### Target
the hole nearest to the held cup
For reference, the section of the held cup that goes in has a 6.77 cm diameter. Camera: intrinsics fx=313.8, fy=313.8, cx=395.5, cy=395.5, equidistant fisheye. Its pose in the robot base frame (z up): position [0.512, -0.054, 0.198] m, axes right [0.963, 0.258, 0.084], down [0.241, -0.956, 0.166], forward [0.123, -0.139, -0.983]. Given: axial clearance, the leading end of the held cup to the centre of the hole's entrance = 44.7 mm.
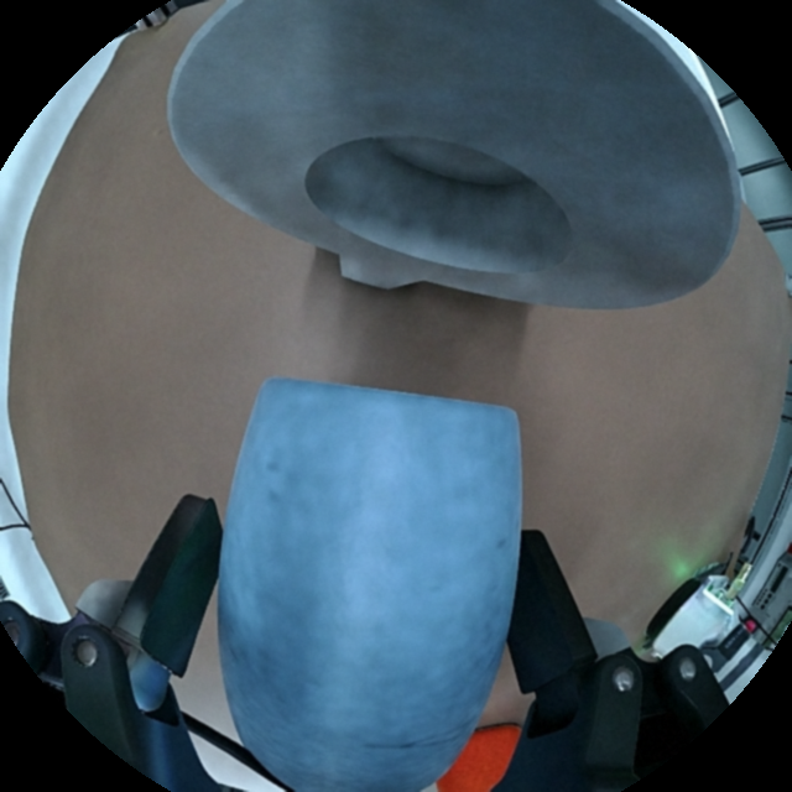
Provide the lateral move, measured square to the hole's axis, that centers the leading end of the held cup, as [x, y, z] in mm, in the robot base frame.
[1.1, 0.0, -13.6]

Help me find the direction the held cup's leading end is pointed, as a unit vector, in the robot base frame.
[-0.11, 0.98, -0.15]

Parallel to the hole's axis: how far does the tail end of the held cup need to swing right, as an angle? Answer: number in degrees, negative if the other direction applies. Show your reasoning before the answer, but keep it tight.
Leading end at (391, 391)
50 mm back along its center line: (365, 593)
If it were straight, that would be at (343, 573)
The difference has a component of 25.2 px right
At about 3.91 px/mm, that's 25.2 / 3.91 = 6.4 mm
Its tail end leans asin(6.4 / 50) = 7° that way, so its leading end points left
So: -7

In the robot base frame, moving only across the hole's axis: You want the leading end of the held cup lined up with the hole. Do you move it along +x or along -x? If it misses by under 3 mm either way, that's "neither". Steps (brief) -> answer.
Move right ≈ -0.3 mm, along [0.99, 0.00, 0.10]
Move to the far side ≈ 13.6 mm, along [0.10, 0.00, -0.99]
x: -0.3 × 0.99 + 13.6 × 0.1 = 1.1 mm
So: neither

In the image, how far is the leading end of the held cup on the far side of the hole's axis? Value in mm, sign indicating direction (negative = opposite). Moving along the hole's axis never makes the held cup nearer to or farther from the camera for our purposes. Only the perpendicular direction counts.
-13.6

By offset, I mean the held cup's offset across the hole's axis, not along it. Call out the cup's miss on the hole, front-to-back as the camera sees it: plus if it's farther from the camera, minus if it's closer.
-13.6 mm

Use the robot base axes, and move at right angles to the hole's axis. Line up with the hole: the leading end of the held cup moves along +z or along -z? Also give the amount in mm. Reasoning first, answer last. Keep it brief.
Move right ≈ -0.3 mm, along [0.99, 0.00, 0.10]
Move to the far side ≈ 13.6 mm, along [0.10, 0.00, -0.99]
z: -0.3 × 0.1 + 13.6 × -0.99 = -13.5 mm
So: -z, 13.5 mm

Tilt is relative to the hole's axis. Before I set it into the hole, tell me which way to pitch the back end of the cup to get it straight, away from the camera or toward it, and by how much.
Away from the camera by 8°
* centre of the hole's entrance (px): (435, 222)
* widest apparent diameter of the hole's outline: 275 px
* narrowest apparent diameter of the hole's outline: 120 px
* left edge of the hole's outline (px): (310, 198)
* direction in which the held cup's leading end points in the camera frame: [0.13, -0.99, -0.01]
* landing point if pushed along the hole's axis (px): (443, 200)
